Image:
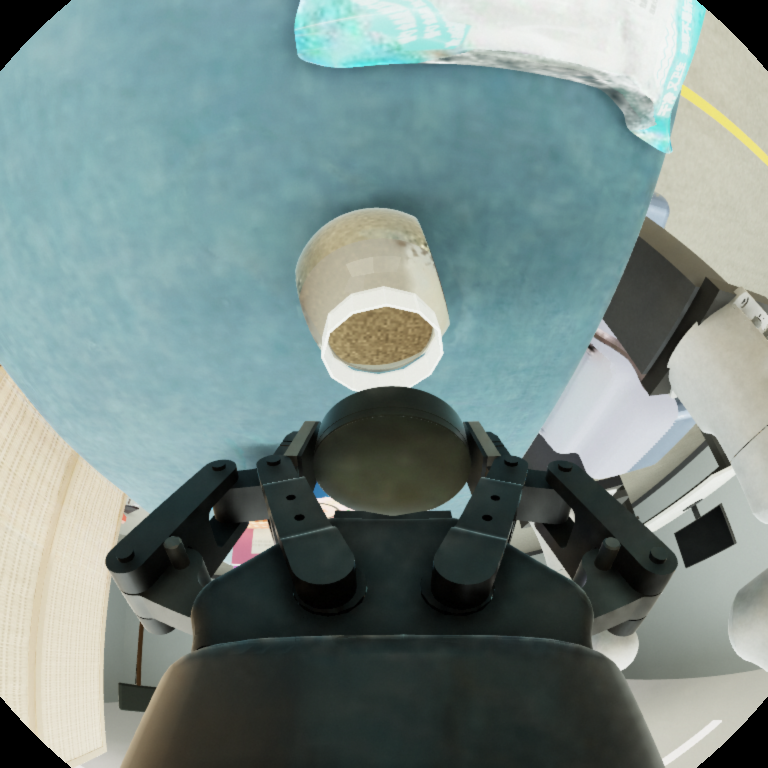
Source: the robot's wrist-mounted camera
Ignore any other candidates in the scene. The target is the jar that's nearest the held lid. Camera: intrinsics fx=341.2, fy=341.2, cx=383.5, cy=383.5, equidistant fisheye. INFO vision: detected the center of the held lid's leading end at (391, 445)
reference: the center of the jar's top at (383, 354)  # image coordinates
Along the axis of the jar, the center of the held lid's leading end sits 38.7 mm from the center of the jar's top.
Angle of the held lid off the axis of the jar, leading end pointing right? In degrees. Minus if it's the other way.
5
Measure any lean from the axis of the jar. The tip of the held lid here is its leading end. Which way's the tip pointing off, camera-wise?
Away from the camera.
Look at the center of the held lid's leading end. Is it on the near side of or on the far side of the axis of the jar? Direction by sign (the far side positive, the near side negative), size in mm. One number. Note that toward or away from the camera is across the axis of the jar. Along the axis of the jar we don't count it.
18
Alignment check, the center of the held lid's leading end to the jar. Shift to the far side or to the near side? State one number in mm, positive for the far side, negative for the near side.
-18
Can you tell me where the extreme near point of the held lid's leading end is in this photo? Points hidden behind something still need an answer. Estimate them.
(386, 385)
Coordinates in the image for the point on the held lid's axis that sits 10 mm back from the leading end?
(391, 462)
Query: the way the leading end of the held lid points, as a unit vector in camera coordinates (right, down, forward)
[0.02, -0.58, 0.81]
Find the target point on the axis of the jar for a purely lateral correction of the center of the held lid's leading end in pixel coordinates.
(391, 422)
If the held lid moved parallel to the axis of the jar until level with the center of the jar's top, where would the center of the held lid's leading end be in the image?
(384, 380)
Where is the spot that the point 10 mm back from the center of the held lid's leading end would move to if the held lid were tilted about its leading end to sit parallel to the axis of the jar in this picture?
(394, 465)
